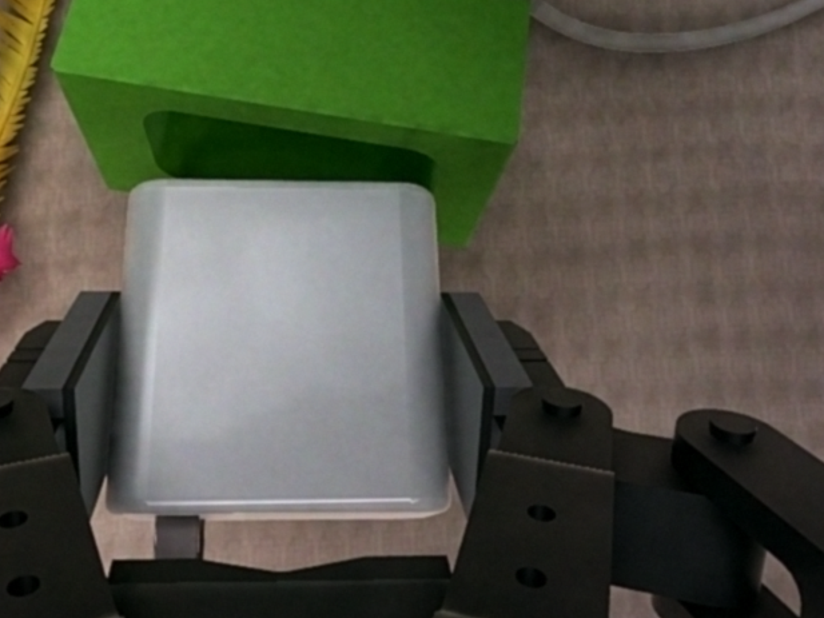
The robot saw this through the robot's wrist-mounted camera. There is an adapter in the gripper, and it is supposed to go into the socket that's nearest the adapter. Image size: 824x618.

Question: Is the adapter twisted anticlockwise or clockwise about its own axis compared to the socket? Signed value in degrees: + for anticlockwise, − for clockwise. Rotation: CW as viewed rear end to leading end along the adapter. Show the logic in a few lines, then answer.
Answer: Across its leading end, its midline runs from (136, 205) to (426, 208)
Matched to the socket, that would run from (137, 206) to (427, 207)
So it's rolled about 2° clockwise
Answer: -2
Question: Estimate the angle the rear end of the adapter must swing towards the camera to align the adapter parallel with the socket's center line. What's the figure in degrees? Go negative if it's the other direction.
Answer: 1
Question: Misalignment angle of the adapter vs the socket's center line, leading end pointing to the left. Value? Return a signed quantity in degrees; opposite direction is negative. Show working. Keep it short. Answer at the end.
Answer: Leading end at (282, 207)
50 mm back along its center line: (279, 505)
If it were straight, that would be at (223, 499)
The difference has a component of 56.0 px to the right
At about 6.44 px/mm, that's 56.0 / 6.44 = 8.7 mm
Its rear end leans asin(8.7 / 50) = 10° that way, so its leading end points to the left
Answer: 10
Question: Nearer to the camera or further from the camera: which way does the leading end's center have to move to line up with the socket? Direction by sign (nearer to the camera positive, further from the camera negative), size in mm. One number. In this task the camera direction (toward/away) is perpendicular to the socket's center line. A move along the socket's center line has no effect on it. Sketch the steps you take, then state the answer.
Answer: Leading end at (282, 207), socket at (291, 167)
Gap along the axis ≈ 9.5 mm
Pushed straight in, it lands at (292, 159)
Its miss has a component of 8.2 px nearer to the camera
Scale that way ≈ 2.38 px/mm
Offset = 8.2 / 2.38 = 3.4 mm
Answer: -3.4
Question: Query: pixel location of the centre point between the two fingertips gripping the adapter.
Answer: (281, 354)
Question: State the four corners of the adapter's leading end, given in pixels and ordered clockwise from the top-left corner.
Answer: (124, 174), (439, 179), (415, 234), (146, 231)
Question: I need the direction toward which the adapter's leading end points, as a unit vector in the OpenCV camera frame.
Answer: [-0.01, -0.93, 0.36]
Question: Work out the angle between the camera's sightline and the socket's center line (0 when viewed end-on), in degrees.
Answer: 65
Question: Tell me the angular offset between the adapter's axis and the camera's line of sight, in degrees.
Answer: 69
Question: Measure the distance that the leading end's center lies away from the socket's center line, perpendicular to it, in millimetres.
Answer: 3.4
